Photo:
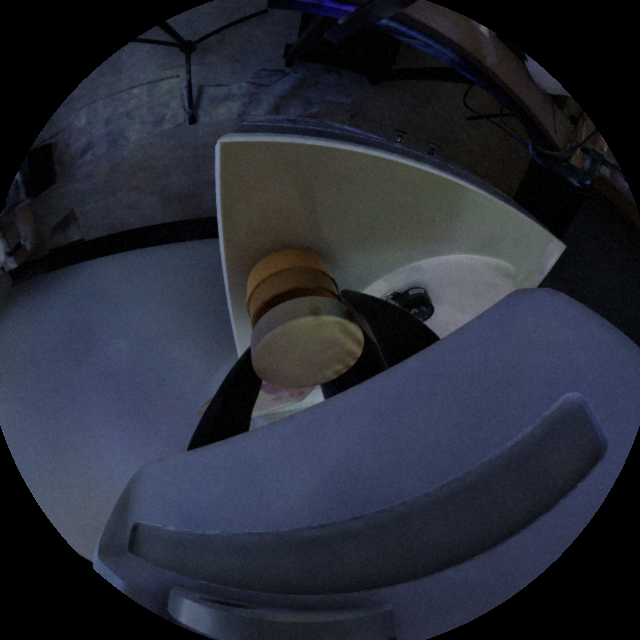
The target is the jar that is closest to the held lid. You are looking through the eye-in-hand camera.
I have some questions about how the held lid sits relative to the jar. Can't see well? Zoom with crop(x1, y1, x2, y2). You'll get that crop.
crop(210, 260, 360, 410)
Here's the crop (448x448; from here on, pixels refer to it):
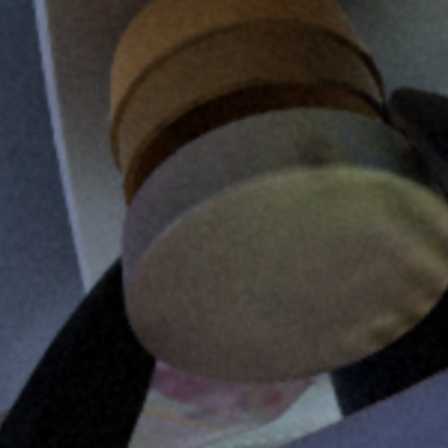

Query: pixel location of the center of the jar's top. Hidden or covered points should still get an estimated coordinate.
[263, 179]

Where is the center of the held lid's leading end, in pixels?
[282, 236]

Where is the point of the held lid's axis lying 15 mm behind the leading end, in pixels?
[297, 288]

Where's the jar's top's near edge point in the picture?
[237, 81]

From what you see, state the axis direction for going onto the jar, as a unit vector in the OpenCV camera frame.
[-0.26, -0.77, 0.59]

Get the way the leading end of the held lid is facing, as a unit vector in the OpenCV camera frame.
[-0.25, -0.68, 0.69]

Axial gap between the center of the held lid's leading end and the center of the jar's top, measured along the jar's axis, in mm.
14.8 mm

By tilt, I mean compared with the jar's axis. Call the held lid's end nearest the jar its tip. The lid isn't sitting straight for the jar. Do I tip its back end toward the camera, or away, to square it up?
Away

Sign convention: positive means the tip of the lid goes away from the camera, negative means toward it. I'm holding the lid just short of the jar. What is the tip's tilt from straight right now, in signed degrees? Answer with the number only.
8

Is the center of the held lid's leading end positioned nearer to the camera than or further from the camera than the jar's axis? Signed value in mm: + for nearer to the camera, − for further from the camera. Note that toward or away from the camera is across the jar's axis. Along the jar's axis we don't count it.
-2.8
